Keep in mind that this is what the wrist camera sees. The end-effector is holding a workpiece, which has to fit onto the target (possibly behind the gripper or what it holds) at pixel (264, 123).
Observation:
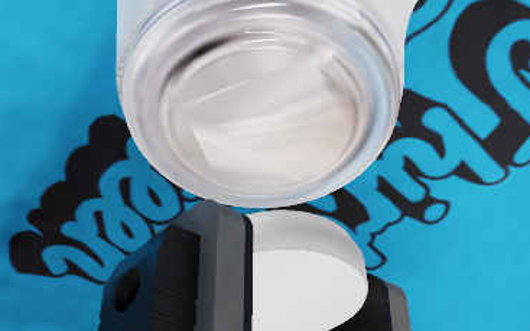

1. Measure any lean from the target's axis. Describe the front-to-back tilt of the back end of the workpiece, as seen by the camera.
Leaning away from the camera

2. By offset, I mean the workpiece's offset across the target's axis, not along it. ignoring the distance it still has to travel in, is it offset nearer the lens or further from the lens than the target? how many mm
further from the lens, 2.9 mm

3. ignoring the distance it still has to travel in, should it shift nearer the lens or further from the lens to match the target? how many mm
nearer the lens, 2.9 mm

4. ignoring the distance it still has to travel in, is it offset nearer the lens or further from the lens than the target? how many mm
further from the lens, 2.9 mm

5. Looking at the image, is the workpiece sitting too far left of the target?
No

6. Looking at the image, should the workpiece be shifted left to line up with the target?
Yes

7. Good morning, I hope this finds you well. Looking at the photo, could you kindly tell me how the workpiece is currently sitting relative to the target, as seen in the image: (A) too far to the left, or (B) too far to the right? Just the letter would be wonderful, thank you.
B
